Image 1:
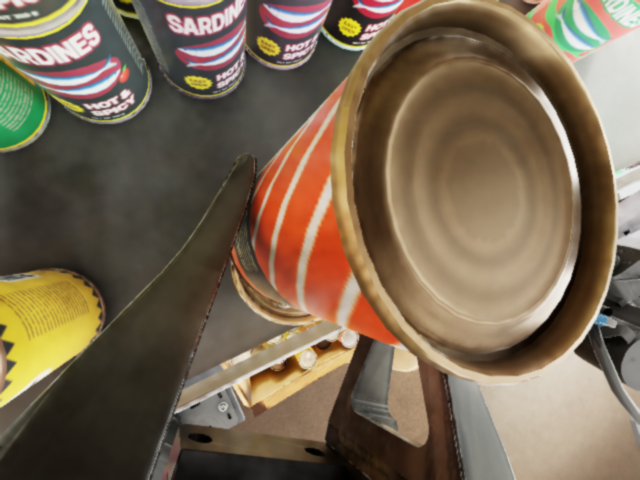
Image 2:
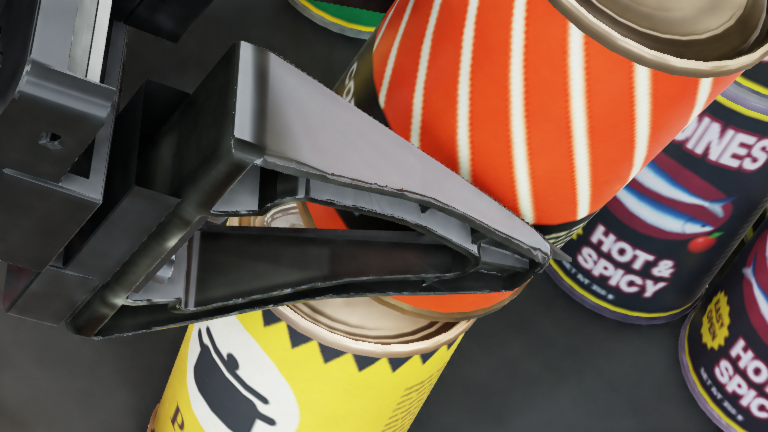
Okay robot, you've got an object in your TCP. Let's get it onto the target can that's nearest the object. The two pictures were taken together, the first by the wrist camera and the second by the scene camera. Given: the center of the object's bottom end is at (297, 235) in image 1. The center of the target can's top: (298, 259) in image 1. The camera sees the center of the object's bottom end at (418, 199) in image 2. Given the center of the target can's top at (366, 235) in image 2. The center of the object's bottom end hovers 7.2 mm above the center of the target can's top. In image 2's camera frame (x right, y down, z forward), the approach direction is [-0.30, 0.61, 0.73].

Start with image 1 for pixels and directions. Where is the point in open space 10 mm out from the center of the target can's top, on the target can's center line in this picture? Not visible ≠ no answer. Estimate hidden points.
(303, 260)

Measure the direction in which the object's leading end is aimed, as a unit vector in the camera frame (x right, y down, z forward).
[-0.40, 0.06, 0.91]

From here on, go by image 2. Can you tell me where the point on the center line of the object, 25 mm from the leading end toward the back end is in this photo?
(474, 133)

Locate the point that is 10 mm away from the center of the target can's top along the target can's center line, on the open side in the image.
(381, 203)

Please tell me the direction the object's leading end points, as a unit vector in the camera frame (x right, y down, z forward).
[-0.40, 0.48, 0.78]

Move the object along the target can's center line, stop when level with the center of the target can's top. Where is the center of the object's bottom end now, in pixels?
(407, 221)

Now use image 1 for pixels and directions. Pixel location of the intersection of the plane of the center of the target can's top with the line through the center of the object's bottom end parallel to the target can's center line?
(294, 235)

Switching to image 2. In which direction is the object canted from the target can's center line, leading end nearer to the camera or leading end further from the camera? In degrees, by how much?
5 deg further

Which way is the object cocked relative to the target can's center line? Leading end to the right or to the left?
left

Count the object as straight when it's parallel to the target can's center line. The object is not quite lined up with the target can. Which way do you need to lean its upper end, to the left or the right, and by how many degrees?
To the left, 9°

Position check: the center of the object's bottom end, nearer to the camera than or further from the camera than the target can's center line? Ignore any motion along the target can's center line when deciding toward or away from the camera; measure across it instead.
further

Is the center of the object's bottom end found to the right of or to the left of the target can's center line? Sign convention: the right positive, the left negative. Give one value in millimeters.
6.1

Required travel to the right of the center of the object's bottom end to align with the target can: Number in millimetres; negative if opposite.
-6.1

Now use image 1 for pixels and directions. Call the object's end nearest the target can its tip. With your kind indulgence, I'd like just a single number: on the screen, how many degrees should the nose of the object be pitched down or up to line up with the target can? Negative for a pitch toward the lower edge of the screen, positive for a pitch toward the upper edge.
+3°

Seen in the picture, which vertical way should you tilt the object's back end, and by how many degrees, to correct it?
Down, 3°
